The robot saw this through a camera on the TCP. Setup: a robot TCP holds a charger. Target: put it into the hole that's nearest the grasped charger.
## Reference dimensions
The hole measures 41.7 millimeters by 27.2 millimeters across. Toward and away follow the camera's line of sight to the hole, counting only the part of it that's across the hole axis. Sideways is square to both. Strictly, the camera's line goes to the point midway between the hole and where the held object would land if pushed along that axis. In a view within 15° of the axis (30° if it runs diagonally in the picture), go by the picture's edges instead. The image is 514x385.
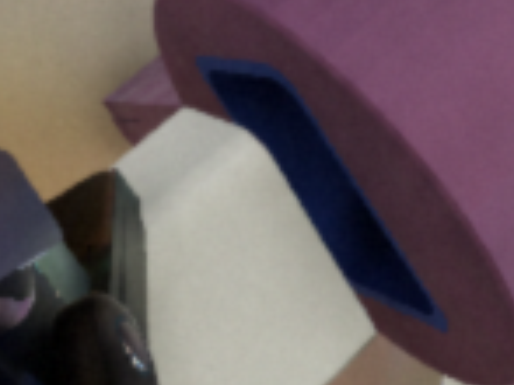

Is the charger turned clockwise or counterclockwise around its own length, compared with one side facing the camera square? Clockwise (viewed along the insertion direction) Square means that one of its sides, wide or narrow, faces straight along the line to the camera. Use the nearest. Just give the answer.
clockwise
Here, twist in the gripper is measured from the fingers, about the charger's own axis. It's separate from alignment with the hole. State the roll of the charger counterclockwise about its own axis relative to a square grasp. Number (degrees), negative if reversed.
-2
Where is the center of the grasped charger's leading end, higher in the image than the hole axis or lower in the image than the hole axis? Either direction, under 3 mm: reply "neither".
neither
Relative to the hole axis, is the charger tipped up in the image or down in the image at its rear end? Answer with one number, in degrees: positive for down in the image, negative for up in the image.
0
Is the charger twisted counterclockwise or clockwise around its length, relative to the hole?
clockwise
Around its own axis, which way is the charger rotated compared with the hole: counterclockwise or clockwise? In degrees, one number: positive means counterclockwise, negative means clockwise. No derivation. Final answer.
-6
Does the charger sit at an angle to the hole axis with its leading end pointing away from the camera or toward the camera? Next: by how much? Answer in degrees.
0 degrees
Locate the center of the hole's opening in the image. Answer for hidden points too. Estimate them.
(316, 188)
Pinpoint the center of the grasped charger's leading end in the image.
(281, 217)
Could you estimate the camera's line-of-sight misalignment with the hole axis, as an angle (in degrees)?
73 degrees
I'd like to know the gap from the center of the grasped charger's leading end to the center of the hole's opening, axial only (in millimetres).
7 mm
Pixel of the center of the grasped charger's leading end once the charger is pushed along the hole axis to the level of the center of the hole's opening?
(315, 187)
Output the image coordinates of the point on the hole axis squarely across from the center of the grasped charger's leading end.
(282, 219)
